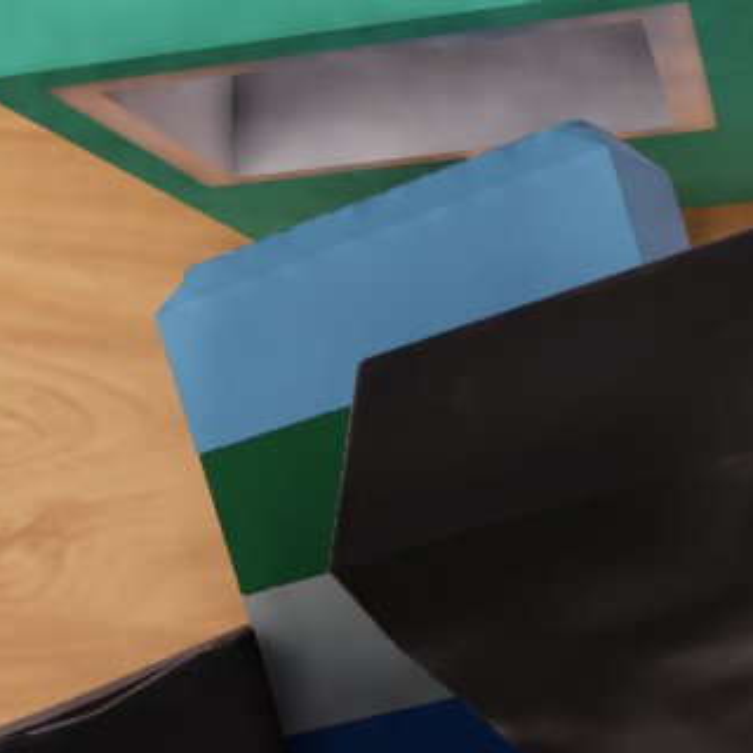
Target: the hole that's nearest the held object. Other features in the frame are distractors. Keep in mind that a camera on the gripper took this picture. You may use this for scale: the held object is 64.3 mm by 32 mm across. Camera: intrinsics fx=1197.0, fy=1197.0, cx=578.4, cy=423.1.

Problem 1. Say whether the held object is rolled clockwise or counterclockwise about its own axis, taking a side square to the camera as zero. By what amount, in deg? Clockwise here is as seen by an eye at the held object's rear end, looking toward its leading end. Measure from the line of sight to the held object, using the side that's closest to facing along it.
22 deg counterclockwise
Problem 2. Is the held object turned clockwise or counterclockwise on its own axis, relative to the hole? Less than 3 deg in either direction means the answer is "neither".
Counterclockwise
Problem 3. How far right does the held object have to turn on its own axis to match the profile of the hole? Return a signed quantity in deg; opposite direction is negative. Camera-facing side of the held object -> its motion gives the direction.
8
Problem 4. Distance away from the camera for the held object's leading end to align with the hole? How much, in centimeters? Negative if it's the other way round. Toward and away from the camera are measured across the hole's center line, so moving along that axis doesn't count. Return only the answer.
-0.37
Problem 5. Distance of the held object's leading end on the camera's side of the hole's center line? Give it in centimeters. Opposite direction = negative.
-0.37
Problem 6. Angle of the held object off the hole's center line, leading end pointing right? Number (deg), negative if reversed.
-15
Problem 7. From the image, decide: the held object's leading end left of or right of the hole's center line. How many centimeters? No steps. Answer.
0.02 cm left
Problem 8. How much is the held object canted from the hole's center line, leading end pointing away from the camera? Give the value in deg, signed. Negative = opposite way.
-5
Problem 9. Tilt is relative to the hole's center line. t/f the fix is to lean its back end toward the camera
true
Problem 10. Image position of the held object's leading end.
x=408, y=207
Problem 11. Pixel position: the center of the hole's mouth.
x=407, y=110
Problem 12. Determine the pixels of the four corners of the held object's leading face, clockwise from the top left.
x=166, y=273, x=583, y=113, x=639, y=143, x=276, y=278
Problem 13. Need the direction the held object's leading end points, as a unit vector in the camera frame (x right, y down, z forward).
[-0.29, -0.96, -0.01]
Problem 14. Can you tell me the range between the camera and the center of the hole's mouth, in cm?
16.5 cm
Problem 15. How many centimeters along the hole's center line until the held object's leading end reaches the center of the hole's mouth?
1.20 cm
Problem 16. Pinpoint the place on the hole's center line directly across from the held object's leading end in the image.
x=410, y=198
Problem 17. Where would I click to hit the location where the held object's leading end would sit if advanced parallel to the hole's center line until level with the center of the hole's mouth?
x=405, y=120
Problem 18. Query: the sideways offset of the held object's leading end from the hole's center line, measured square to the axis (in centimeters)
0.37
